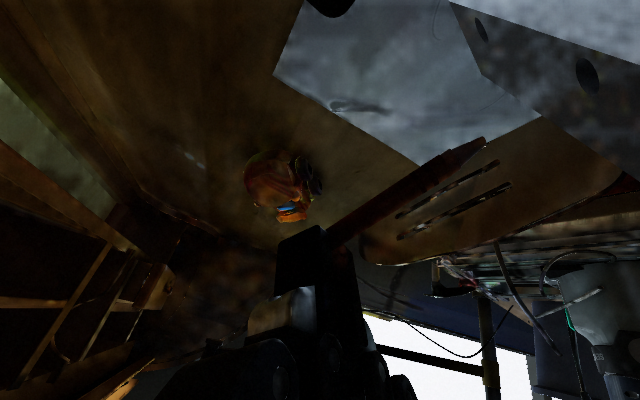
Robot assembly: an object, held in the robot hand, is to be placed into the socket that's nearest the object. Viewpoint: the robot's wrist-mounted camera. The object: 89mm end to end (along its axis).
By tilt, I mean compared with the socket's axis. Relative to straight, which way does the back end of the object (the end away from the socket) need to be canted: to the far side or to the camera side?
Far side
